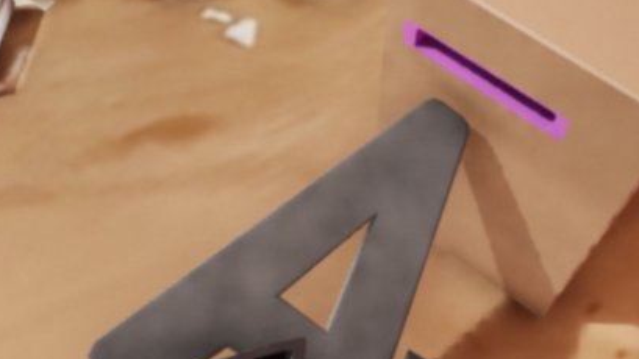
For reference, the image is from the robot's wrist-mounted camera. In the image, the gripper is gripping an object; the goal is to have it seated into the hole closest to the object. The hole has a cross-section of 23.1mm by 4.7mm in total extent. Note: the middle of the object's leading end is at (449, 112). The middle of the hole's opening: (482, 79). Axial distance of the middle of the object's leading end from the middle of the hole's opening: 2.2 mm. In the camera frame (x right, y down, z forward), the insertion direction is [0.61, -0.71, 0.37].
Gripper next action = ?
Swing the object's back end 4 degrees to the left and 3 degrees toward the viewer, pivoting on its leading end. Roll it 16 degrees anticlockwise, as seen from its back end. Shift the object 0.5 mm to the right and 9.1 mm toward the viewer. Then guide it straight in.

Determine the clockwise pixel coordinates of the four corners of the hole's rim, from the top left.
(417, 27), (556, 114), (548, 132), (414, 46)

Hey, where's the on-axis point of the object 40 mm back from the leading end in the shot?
(289, 331)

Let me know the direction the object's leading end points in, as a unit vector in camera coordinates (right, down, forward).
[0.57, -0.76, 0.31]

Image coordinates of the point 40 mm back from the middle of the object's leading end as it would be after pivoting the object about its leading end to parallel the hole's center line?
(275, 316)

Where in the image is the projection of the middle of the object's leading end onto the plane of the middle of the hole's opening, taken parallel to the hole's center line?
(458, 102)
